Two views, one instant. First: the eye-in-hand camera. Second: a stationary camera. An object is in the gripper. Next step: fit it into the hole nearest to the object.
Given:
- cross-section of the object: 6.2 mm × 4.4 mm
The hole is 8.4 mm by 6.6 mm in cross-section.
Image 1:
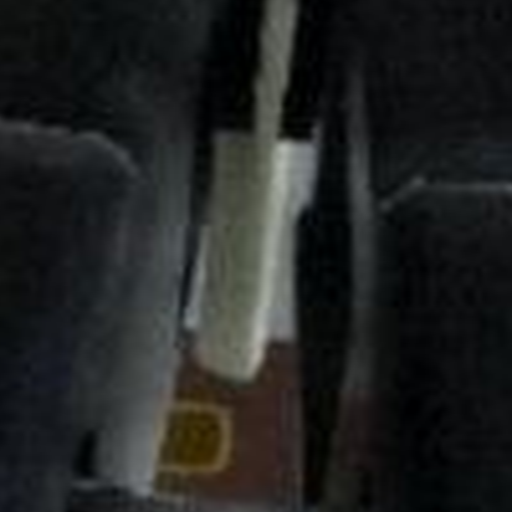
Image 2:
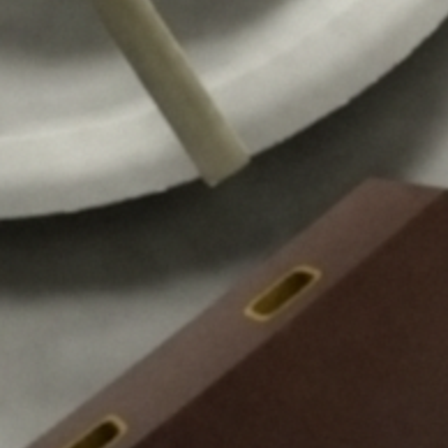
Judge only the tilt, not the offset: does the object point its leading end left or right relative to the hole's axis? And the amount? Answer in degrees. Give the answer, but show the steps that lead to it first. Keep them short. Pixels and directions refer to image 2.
Leading end at (229, 170)
10 mm back along its center line: (185, 103)
If it were straight, that would be at (186, 103)
The difference has a component of 1.1 px left
At about 8.23 px/mm, that's 1.1 / 8.23 = 0.1 mm
Its back end leans asin(0.1 / 10) = 1° that way, so its leading end points right
So: right, 1°
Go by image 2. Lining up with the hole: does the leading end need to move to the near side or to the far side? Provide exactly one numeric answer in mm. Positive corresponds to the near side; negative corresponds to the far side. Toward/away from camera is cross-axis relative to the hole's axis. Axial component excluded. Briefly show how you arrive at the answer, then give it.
Image 2: leading end at (229, 170), hole at (282, 292)
Image 1: leading end at (228, 356), hole at (182, 437)
Let g be the gap along the axis, d the offset away from image 2's camera, and s the offset to the right in image 2
s ≈ 2.8 mm
In image 2 it looks 16.1 mm out along the axis: 0.93 g + 0.37 d = 16.1
In image 1 it looks 8.5 mm out along the axis: 0.35 g + 0.91 d - 0.24 s = 8.5
Solving: g = 15.7 mm, d = 4.0 mm
So: 4.0
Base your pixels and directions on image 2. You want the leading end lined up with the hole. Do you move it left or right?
left
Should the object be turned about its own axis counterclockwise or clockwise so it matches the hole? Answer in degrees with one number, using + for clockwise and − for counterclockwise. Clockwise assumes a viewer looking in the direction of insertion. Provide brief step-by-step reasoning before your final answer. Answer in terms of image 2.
Across its leading end, its midline runs from (208, 183) to (250, 157)
Matched to the hole, that would run from (210, 185) to (248, 155)
So it's rolled about 23° clockwise
So: -23
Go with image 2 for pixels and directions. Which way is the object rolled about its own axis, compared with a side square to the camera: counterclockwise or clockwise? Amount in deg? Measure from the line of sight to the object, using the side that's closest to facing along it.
clockwise, 7°
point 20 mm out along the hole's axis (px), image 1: (190, 365)
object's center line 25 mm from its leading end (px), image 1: (241, 246)
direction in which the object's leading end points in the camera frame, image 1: [-0.08, 0.45, 0.89]
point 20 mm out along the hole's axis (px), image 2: (196, 161)
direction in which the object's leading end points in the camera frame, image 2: [0.52, 0.84, 0.16]
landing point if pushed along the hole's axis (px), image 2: (294, 270)
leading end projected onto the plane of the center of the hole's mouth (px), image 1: (220, 412)
